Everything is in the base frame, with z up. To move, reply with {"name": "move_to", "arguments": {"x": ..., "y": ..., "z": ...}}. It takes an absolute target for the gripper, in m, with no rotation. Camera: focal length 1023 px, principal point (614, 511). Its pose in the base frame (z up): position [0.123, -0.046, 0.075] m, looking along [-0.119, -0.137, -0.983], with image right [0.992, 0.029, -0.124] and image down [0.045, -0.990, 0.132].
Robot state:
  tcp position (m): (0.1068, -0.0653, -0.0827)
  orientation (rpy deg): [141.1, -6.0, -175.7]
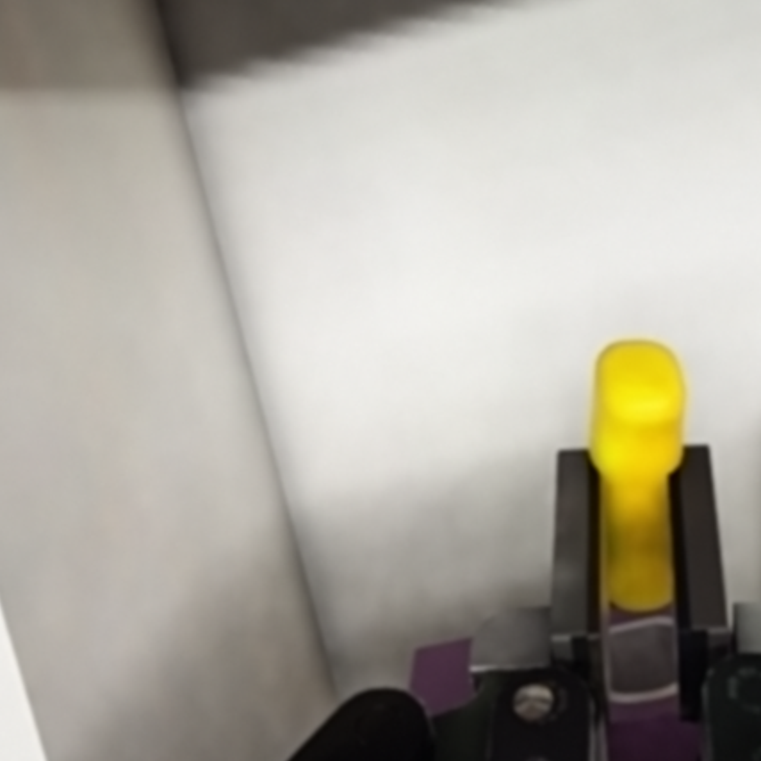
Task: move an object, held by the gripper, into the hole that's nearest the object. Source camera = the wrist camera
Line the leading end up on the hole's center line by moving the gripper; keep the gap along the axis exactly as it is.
{"name": "move_to", "arguments": {"x": 0.1048, "y": -0.0673, "z": -0.0800}}
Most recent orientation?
[141.1, -6.0, -175.7]
